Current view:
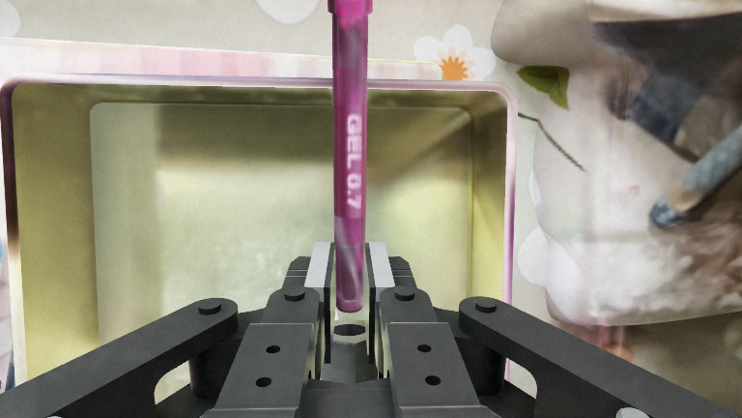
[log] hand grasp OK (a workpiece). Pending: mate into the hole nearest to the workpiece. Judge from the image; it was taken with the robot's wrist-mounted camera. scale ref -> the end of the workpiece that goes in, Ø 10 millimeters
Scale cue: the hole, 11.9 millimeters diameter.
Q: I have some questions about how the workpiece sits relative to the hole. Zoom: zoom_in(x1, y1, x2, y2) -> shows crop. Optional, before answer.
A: zoom_in(250, 190, 420, 360)
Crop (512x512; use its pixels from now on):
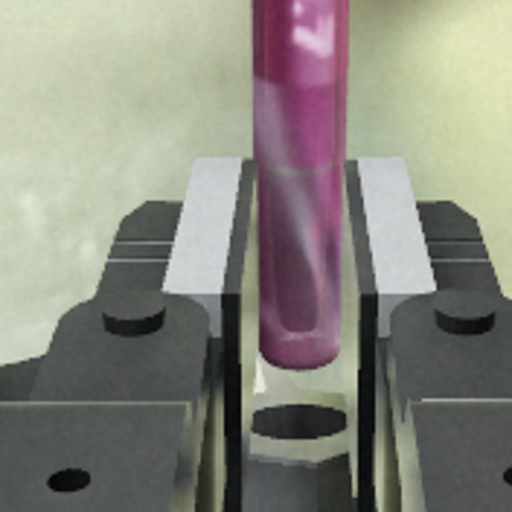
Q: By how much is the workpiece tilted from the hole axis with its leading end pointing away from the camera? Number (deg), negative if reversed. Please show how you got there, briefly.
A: If it were straight, the workpiece would be seen about 73° from end-on
It's seen about 60° from end-on
Its rear end leans 73 - 60 = 13° towards the camera, so its leading end points away from the camera
Answer: 13
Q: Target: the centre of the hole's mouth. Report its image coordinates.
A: [297, 421]
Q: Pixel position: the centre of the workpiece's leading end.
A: [299, 356]
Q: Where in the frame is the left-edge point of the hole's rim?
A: [243, 421]
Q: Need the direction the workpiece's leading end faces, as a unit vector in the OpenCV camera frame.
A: [-0.02, 0.95, 0.32]
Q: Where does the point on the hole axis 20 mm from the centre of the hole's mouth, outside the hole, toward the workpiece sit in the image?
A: [297, 244]
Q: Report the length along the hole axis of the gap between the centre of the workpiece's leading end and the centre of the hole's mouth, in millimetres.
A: 6.9
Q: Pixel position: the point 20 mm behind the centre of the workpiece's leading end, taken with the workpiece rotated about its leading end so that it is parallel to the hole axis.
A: [299, 179]
